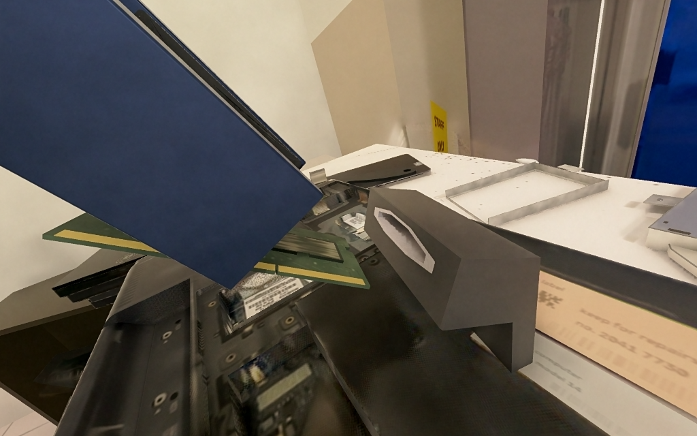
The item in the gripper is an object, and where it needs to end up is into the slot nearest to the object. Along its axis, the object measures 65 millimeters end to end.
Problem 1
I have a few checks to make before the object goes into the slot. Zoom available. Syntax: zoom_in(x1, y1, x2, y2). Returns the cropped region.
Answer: zoom_in(270, 160, 480, 370)
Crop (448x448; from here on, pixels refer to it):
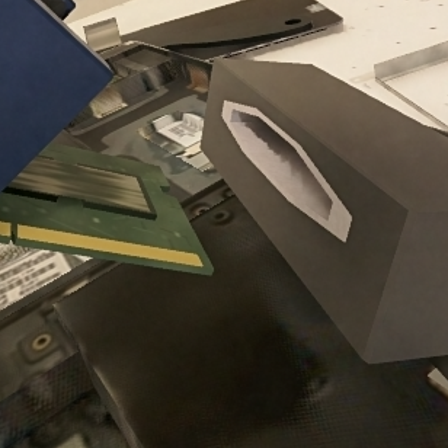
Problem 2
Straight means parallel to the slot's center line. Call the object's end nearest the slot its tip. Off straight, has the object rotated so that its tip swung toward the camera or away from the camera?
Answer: Away from the camera
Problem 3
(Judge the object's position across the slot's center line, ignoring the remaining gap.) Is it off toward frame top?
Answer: No
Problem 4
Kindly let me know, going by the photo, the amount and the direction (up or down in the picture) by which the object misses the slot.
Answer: Down, 8.6 mm
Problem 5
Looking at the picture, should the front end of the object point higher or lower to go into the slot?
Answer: higher
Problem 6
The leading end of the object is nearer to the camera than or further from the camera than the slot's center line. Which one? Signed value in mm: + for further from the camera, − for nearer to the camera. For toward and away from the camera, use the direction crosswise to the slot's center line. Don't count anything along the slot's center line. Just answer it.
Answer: +4.3
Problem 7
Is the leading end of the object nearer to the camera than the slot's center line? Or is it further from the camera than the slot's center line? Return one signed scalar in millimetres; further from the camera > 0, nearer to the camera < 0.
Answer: +4.3
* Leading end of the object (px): (181, 212)
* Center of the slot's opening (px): (272, 152)
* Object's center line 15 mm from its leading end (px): (81, 193)
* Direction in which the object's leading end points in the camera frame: [0.91, 0.23, 0.34]
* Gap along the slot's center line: 12.7 mm
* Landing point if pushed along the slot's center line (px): (260, 210)
